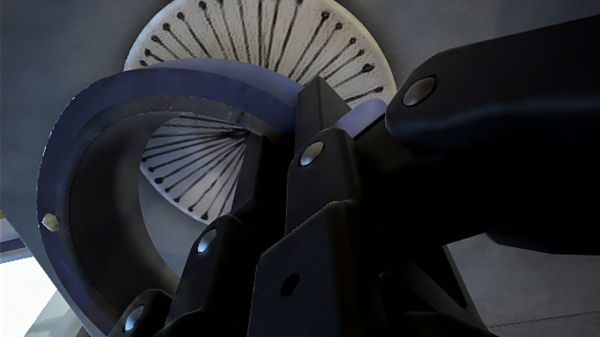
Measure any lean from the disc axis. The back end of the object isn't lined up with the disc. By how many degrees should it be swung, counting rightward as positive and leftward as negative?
+12.1°
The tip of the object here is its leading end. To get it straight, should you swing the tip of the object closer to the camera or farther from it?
closer
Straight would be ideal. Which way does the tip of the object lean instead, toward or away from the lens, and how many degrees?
Away from the lens, 7.0°
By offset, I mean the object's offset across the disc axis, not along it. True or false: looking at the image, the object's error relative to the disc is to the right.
False
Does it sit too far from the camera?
Yes.
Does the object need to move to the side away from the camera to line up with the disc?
No
